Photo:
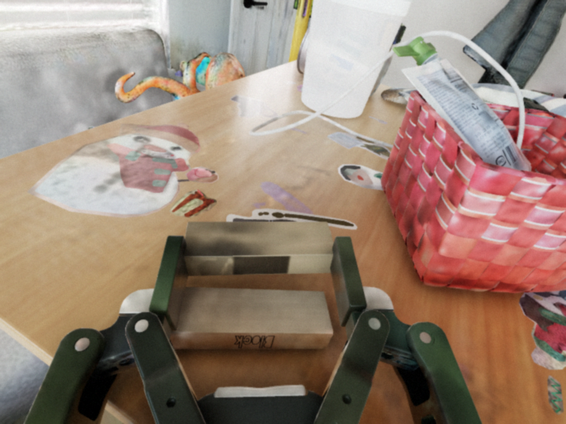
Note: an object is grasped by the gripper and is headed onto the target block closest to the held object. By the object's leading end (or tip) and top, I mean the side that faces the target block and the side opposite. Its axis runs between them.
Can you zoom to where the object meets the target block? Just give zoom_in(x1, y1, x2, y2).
zoom_in(80, 70, 380, 370)
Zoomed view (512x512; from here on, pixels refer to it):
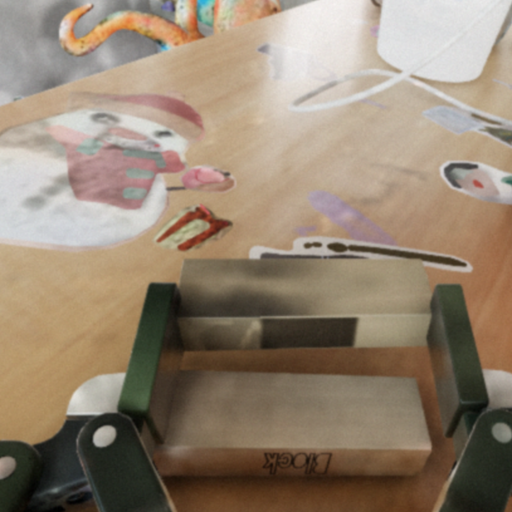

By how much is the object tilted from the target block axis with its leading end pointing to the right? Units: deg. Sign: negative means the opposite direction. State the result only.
+5

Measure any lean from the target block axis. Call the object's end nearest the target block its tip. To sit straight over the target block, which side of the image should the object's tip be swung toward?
Left

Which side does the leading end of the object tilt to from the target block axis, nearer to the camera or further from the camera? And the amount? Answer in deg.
2° further

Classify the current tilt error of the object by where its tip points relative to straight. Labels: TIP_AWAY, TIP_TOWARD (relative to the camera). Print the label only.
TIP_AWAY

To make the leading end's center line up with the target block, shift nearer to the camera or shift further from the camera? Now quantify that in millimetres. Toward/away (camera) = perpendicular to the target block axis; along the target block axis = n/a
28.3 mm nearer

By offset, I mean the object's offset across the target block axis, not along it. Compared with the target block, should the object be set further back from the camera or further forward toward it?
Further forward

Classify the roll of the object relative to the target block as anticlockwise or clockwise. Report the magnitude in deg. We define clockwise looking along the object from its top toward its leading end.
1° anticlockwise

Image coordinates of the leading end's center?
(305, 318)

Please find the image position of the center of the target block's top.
(296, 408)

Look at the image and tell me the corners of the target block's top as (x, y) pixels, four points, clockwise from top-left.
(164, 367), (416, 376), (434, 451), (147, 448)

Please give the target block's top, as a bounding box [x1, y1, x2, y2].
[147, 367, 434, 451]

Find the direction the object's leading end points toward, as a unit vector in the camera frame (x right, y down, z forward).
[-0.09, 0.76, 0.64]

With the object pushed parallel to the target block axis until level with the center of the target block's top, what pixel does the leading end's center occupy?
(303, 332)
